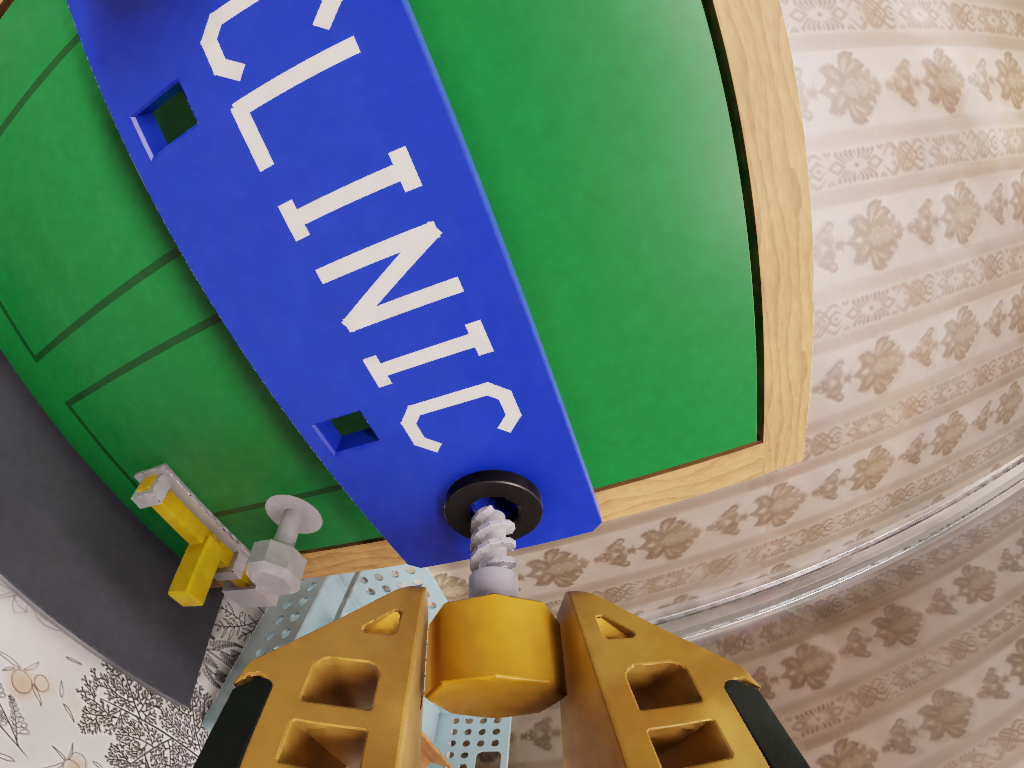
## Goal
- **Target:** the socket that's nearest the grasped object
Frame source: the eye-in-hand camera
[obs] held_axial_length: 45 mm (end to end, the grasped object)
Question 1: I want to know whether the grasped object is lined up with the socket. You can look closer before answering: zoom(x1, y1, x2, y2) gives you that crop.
zoom(410, 480, 630, 700)
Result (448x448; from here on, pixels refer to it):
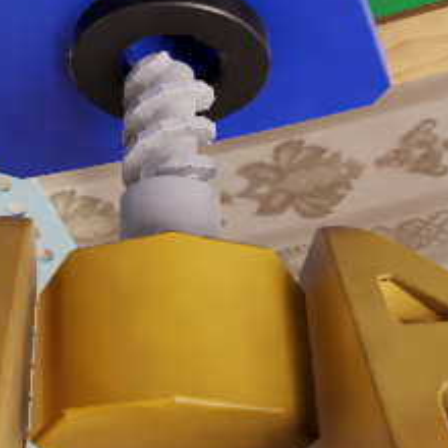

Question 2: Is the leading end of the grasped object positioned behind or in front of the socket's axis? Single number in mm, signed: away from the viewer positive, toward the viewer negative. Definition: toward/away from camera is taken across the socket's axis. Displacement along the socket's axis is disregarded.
-2.7
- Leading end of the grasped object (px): (167,74)
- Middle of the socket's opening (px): (170,71)
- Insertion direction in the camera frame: [-0.03, -0.58, 0.81]
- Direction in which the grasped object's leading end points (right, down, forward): [-0.04, -0.58, 0.82]
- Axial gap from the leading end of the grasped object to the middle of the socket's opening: 2.7 mm
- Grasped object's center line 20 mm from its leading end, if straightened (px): (168,222)
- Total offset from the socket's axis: 2.7 mm
